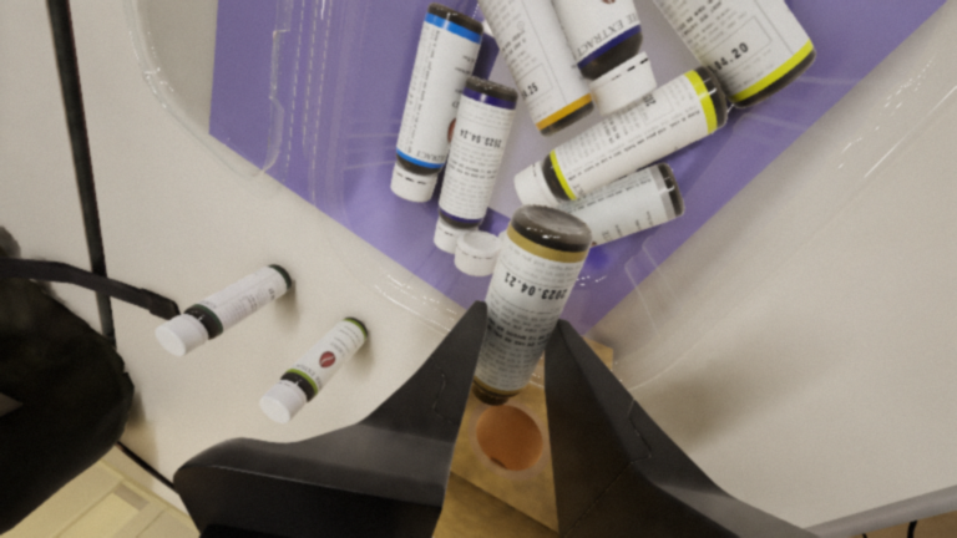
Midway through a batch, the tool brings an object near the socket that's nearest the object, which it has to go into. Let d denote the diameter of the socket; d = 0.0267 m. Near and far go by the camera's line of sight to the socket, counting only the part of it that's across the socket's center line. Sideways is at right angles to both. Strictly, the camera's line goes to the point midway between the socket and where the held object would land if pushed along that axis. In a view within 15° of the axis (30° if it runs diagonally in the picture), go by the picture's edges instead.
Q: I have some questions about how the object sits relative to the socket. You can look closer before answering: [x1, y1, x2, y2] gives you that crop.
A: [270, 128, 680, 538]
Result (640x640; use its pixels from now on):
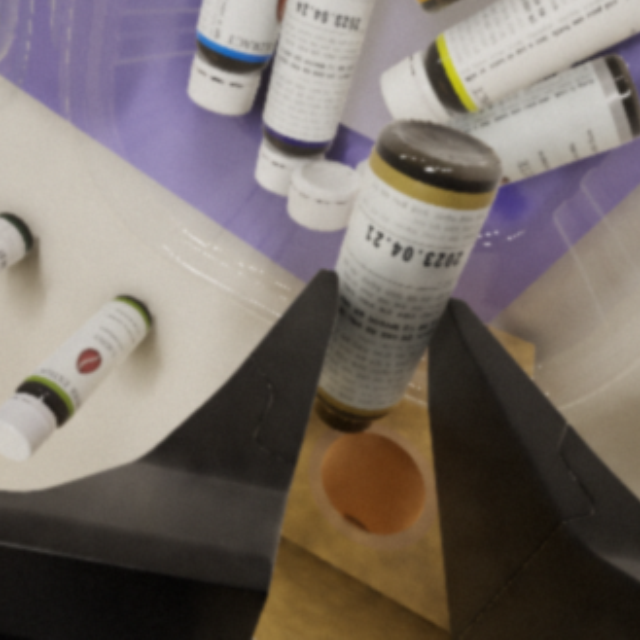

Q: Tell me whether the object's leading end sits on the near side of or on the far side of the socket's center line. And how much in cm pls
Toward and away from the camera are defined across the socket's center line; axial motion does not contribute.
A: 0.24 cm to the far side

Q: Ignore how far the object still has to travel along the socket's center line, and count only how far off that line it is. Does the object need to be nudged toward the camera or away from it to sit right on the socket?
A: Toward it

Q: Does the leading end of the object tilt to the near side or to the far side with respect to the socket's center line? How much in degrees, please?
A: 1° to the near side

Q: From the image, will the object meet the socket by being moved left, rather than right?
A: No

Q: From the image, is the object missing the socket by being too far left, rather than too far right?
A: Yes
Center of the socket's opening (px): x=373, y=478
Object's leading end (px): x=344, y=404
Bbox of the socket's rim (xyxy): [321, 431, 425, 534]
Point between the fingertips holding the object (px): x=380, y=301
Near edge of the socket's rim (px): x=356, y=527
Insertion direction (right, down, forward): [-0.22, 0.83, 0.51]
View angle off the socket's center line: 36°
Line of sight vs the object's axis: 42°
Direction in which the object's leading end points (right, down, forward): [-0.23, 0.84, 0.50]
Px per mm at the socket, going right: 4.2
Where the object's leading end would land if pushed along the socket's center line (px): x=329, y=447
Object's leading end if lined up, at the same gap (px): x=392, y=437
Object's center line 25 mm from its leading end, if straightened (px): x=372, y=329
